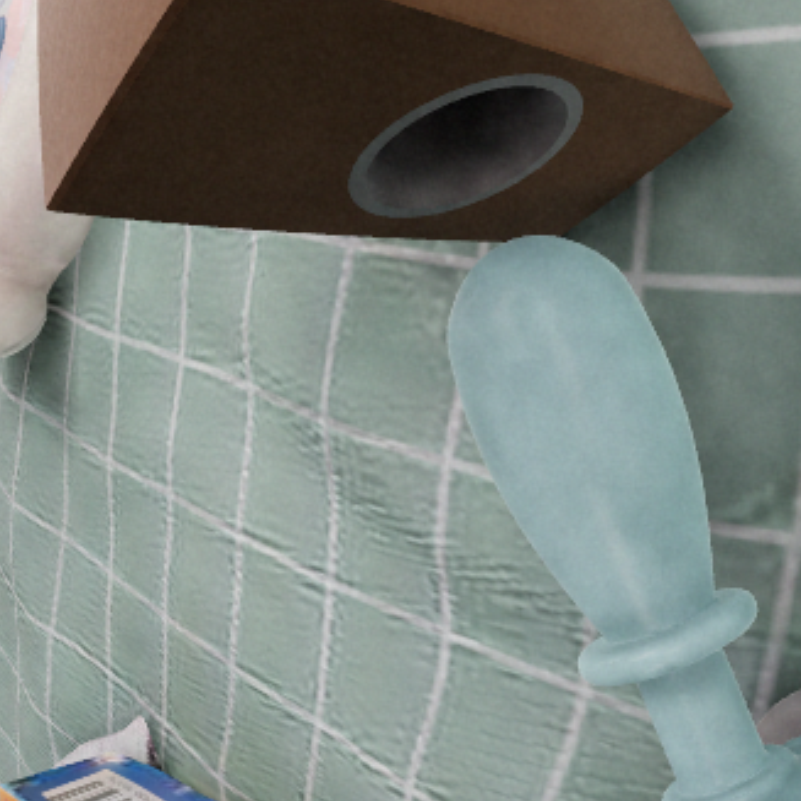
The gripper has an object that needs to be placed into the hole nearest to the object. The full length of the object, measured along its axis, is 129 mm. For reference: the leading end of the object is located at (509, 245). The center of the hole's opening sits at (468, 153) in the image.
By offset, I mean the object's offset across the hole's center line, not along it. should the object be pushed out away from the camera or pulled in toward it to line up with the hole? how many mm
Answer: pulled in toward the camera, 14.7 mm

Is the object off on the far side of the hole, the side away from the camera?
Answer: Yes

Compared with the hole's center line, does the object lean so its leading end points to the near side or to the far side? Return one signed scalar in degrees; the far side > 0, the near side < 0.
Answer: -0.6

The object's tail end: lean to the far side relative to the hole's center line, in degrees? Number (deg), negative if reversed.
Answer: 0.6

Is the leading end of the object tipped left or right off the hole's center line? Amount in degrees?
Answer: right, 0.9 deg

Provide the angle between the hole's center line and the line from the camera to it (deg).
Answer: 63.7 deg

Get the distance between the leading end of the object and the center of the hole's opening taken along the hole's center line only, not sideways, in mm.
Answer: 10.9 mm

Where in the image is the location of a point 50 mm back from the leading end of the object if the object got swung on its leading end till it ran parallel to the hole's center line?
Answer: (631, 537)

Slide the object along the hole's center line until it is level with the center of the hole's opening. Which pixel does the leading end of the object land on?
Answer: (485, 188)

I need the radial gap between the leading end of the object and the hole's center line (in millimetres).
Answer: 14.7 mm
